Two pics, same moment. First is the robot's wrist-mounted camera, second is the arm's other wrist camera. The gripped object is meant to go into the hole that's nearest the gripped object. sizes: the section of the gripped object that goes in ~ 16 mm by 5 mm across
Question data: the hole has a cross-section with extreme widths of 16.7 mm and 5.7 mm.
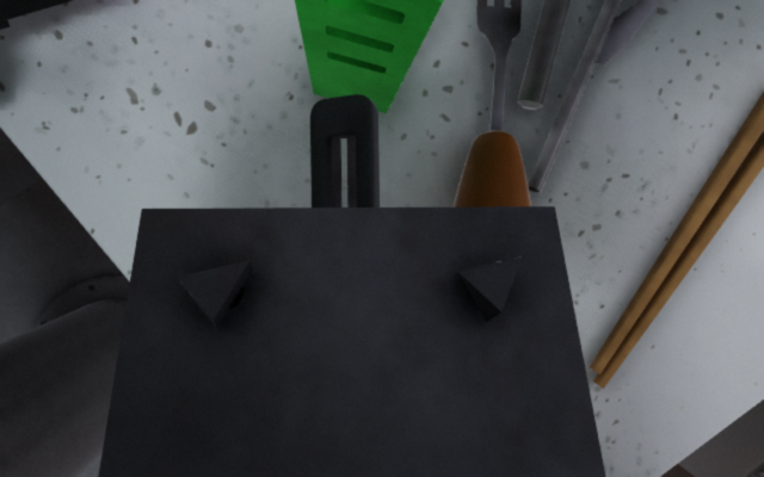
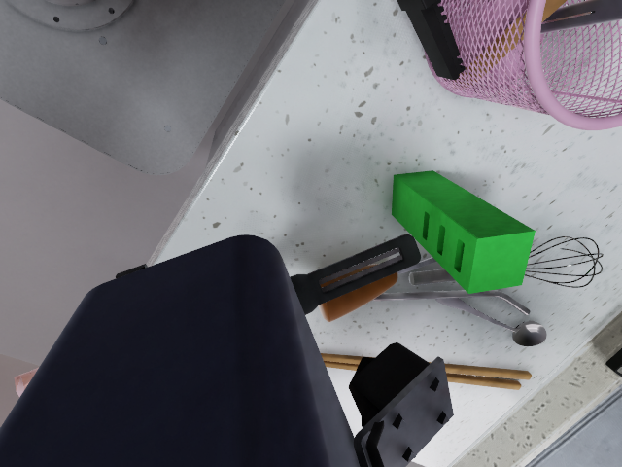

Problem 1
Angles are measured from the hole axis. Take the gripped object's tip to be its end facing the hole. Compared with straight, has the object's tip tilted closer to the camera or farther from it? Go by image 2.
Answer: Closer to the camera.

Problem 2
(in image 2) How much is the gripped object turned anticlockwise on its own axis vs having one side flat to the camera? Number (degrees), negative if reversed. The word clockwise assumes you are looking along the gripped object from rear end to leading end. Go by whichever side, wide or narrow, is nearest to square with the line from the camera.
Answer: -11

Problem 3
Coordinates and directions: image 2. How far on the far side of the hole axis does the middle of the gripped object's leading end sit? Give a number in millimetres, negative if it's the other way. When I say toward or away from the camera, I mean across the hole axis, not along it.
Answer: -3

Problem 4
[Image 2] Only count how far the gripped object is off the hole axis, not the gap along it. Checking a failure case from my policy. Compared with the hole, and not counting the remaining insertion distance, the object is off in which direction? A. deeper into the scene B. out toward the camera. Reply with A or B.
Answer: B

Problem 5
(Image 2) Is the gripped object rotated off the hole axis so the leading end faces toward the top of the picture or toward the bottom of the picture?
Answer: up

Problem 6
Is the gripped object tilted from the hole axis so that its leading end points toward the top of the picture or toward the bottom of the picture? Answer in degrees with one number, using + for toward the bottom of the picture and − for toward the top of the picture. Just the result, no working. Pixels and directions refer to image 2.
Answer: -14

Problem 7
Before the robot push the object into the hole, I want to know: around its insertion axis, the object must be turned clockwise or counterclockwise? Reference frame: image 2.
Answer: Clockwise
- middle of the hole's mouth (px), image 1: (359,39)
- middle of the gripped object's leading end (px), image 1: (343,98)
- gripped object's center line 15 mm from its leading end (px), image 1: (344,162)
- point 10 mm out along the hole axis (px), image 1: (349,80)
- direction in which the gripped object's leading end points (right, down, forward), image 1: [-0.02, -1.00, 0.00]
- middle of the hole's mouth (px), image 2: (441,239)
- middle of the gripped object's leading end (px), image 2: (416,246)
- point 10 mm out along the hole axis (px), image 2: (423,242)
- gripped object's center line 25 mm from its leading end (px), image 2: (371,265)
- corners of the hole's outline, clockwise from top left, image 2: (440,223), (445,227), (442,256), (436,251)
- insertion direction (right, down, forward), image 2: [0.98, -0.13, 0.14]
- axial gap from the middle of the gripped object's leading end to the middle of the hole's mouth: 15 mm
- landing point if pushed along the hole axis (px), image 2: (444,242)
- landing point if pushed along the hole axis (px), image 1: (359,33)
